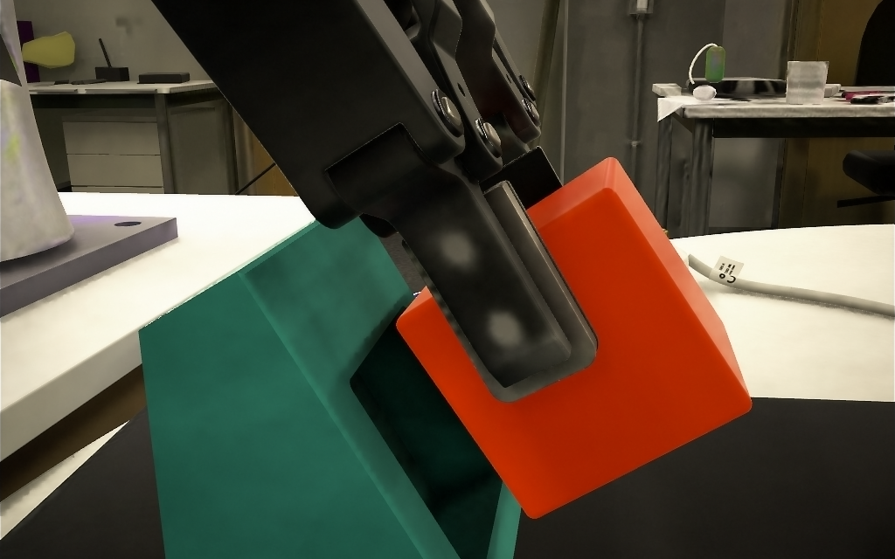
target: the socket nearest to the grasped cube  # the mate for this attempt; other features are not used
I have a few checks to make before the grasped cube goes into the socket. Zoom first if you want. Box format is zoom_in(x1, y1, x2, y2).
zoom_in(230, 49, 740, 559)
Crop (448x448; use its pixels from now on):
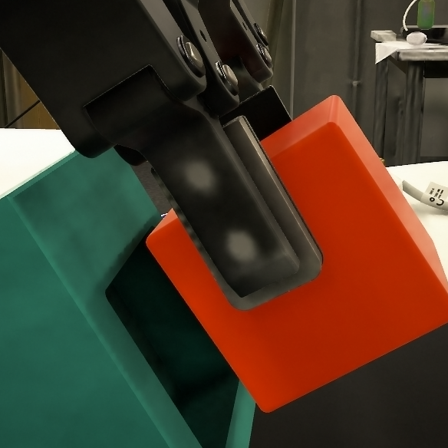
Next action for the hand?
Swing the grasped cube's rear end 3° toward the bottom of the picture and 2° to the far side, pivoting on its leading end. Move the grasped cube 6.0 mm toward the bottom of the picture and 3.2 mm to the near side. Then guide it straight in.
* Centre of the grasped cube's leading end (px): (220, 291)
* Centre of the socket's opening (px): (182, 336)
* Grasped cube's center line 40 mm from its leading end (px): (355, 212)
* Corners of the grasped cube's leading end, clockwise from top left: (186, 188), (281, 328), (263, 418), (140, 241)
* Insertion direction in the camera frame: [-0.84, 0.46, 0.28]
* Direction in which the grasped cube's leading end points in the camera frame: [-0.80, 0.51, 0.31]
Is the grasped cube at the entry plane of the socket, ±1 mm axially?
No
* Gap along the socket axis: 13.6 mm
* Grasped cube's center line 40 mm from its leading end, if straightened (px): (361, 220)
